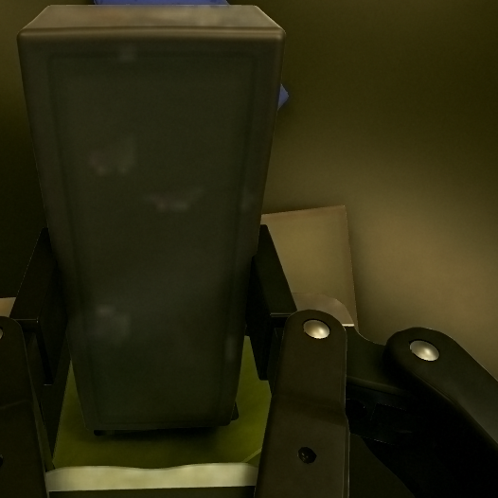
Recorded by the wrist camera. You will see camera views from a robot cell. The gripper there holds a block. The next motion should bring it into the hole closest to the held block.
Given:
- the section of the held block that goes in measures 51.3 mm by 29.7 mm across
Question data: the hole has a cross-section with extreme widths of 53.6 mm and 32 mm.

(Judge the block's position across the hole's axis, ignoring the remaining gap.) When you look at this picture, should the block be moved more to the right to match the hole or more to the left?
right
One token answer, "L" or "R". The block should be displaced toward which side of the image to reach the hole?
R
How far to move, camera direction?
7.6 mm away from the camera.
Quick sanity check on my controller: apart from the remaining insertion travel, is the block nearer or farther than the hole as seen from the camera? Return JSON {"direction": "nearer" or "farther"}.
{"direction": "nearer"}
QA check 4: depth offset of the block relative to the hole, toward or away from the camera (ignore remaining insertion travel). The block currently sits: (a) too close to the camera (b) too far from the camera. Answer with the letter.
a
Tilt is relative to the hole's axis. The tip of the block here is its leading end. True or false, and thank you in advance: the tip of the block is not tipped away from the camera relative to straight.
False
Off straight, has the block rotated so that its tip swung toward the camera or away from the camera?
Away from the camera
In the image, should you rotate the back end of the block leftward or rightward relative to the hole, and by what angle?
Leftward, 7°
